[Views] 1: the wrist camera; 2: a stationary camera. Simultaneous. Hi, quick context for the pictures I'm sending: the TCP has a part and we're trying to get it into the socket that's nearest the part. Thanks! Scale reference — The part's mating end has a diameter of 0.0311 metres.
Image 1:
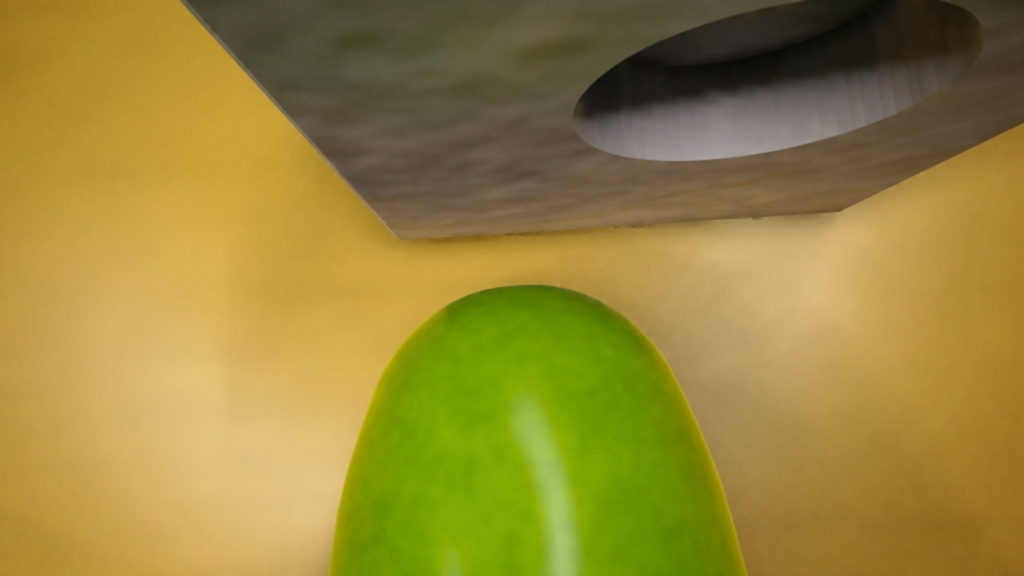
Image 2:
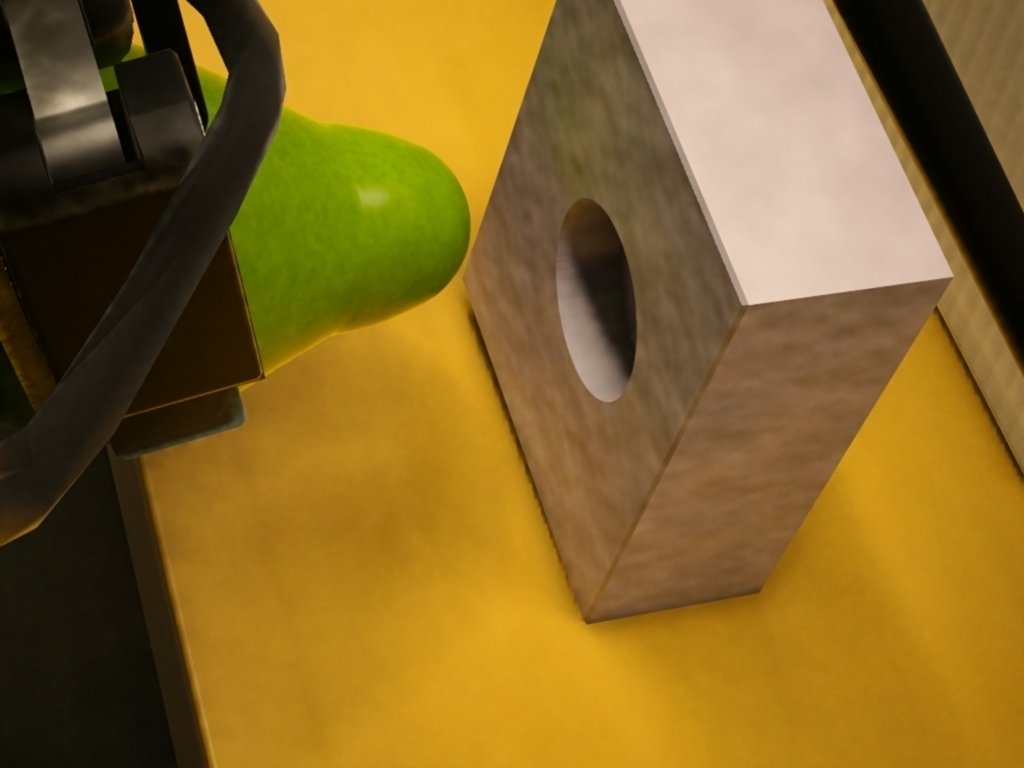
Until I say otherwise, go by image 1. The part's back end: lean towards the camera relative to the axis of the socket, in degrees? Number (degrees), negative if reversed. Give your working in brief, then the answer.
Leading end at [518, 293]
20 mm back along its center line: [530, 499]
If it were straight, that would be at [531, 496]
The difference has a component of 5.2 px closer to the camera
At about 2.82 px/mm, that's 5.2 / 2.82 = 1.8 mm
Its back end leans asin(1.8 / 20) = 5° that way, so its leading end points farther from the camera
=> 5
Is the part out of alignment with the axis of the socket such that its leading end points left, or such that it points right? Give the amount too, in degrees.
1 degree left
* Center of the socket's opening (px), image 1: [757, 100]
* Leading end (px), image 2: [460, 221]
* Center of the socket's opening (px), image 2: [594, 300]
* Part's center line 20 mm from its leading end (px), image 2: [355, 227]
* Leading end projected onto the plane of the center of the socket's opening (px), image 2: [545, 211]
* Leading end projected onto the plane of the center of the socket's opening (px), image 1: [507, 138]
